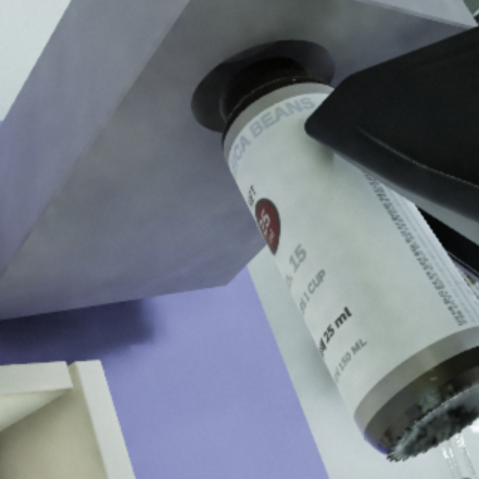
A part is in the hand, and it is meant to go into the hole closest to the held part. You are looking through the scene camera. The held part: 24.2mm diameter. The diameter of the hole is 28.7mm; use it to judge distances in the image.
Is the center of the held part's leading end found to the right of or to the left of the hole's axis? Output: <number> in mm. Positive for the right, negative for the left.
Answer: -0.4

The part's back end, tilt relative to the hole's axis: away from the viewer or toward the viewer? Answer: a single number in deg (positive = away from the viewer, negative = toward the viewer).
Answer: -10

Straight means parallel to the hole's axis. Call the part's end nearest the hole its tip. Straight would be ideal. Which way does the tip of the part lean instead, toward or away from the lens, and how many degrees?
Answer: Away from the lens, 10°
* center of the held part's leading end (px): (266,94)
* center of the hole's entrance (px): (266,89)
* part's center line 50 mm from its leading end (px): (386,304)
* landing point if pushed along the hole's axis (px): (262,86)
